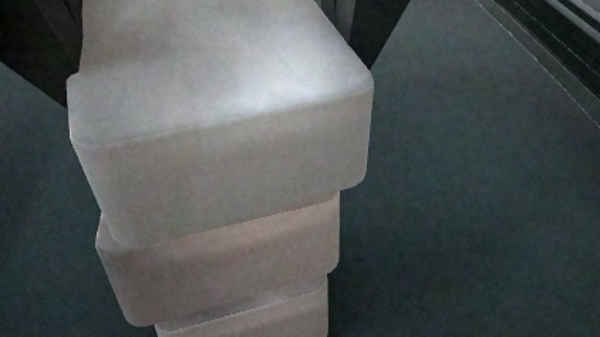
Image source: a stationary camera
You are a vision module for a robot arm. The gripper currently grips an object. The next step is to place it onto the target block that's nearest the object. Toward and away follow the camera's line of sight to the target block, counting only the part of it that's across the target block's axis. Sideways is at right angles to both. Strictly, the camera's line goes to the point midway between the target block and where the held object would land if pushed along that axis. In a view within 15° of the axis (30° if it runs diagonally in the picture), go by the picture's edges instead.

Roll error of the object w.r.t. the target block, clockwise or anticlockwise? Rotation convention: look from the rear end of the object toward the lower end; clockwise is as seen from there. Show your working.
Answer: Across its lower end, its midline runs from [104, 164] to [329, 111]
Matched to the target block, that would run from [104, 156] to [333, 118]
So it's rolled about 6° anticlockwise
Answer: anticlockwise

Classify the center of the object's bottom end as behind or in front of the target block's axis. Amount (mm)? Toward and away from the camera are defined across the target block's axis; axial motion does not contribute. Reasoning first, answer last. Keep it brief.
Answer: Lower end at [226, 135], target block at [219, 153]
Gap along the axis ≈ 7.9 mm
Pushed straight on, it lands at [231, 168]
Its miss has a component of 17.2 px toward the viewer
Scale that way ≈ 3.21 px/mm
Offset = 17.2 / 3.21 = 5.4 mm
Answer: 5.4 mm in front

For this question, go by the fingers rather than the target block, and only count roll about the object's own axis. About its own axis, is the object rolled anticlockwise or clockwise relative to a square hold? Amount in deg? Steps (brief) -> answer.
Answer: Across its lower end, its midline runs from [104, 164] to [329, 111]
Square in the fingers, that would run from [104, 155] to [333, 118]
So it's rolled about 6° anticlockwise
Answer: 6 degrees anticlockwise

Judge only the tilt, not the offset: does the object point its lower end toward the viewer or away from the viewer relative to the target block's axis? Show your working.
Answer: If it were straight, the object would be seen about 54° from end-on
It's seen about 48° from end-on
Its rear end leans 54 - 48 = 6° toward the viewer, so its lower end points away from the viewer
Answer: away

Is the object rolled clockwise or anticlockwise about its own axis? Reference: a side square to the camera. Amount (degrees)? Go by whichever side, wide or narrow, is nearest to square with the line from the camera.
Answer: 7 degrees anticlockwise
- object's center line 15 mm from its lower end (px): [215, 68]
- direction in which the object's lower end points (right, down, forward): [-0.10, 0.74, 0.66]
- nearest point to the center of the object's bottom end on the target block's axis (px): [214, 120]
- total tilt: 6 degrees
